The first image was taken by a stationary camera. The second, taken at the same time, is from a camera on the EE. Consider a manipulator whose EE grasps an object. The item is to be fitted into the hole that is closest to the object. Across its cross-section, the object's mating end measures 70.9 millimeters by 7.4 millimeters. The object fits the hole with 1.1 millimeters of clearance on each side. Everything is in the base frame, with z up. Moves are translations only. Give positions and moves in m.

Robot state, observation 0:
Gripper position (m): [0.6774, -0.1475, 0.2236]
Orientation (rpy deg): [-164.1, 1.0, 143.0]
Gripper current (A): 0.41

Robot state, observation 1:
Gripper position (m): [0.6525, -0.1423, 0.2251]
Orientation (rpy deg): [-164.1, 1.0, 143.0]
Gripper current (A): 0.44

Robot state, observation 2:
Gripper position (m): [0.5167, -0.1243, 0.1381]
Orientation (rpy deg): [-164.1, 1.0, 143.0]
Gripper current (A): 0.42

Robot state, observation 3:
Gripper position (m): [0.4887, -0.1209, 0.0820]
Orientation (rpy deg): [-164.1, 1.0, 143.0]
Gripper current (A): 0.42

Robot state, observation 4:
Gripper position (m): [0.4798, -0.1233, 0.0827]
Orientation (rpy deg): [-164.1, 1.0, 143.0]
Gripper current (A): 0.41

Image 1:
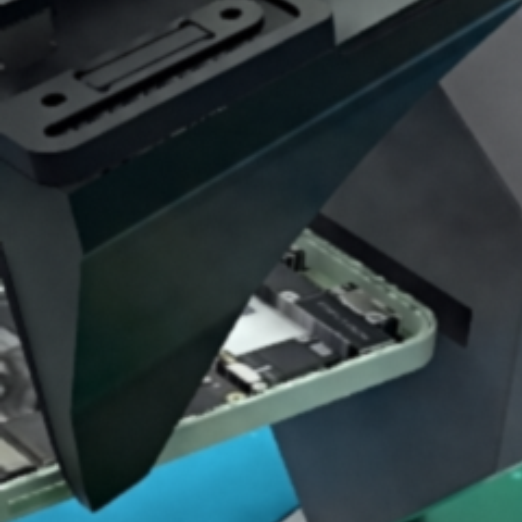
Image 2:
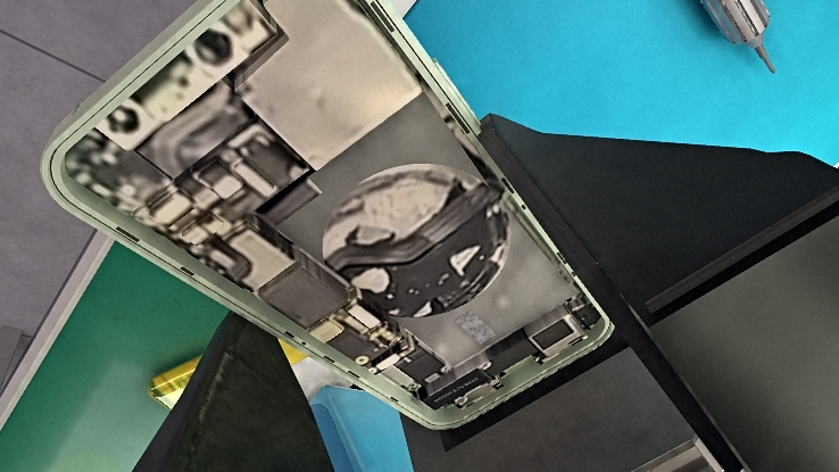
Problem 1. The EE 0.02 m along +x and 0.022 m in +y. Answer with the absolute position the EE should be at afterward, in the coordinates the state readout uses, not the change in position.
[0.4998, -0.1013, 0.0827]
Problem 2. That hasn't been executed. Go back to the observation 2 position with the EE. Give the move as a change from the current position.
[0.0369, -0.0010, 0.0554]
